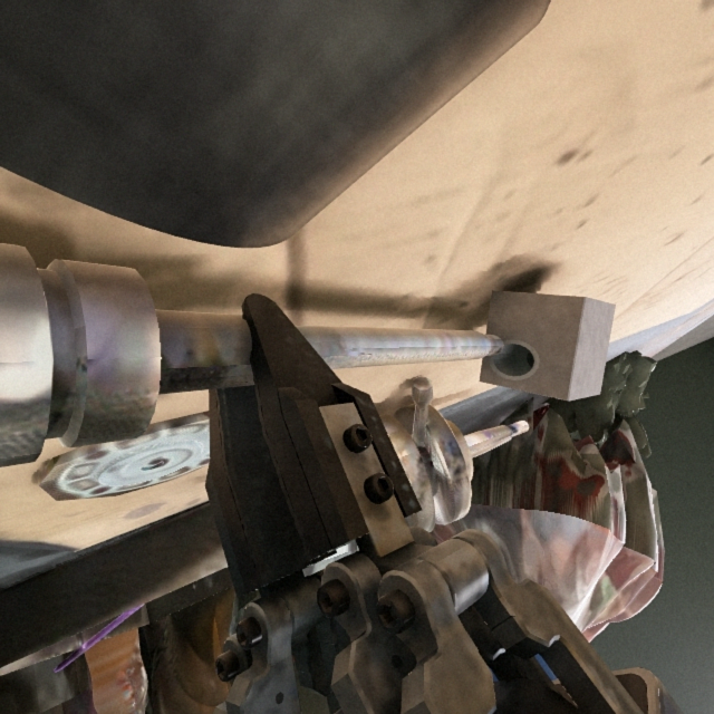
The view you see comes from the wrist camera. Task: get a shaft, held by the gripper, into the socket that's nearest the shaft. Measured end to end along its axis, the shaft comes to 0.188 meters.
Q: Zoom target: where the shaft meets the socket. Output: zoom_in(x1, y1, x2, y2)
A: zoom_in(370, 280, 570, 480)
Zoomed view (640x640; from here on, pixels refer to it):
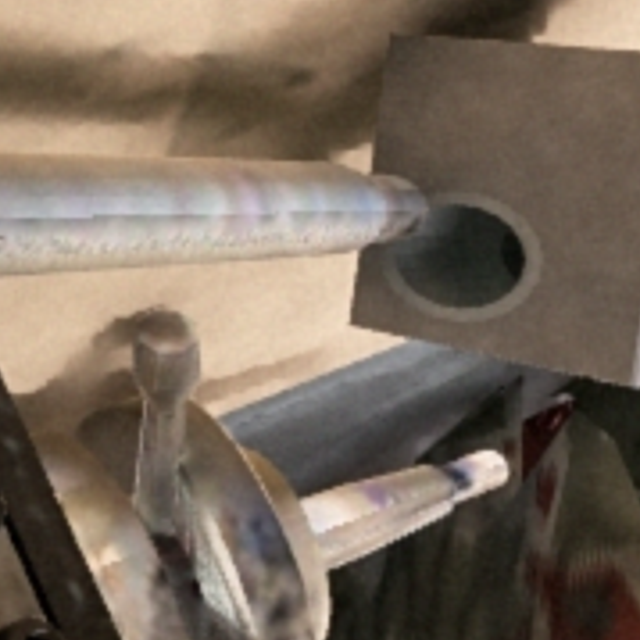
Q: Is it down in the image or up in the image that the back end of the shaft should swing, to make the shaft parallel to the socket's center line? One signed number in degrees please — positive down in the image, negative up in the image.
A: -1
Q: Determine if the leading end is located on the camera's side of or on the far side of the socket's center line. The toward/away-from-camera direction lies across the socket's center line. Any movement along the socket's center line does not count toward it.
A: Far side
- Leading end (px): (384, 207)
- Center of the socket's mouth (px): (457, 256)
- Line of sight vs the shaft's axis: 27 degrees
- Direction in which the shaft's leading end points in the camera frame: [0.68, -0.03, 0.74]
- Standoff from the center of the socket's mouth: 3.6 mm
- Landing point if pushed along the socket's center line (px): (396, 208)
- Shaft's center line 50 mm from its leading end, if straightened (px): (171, 202)
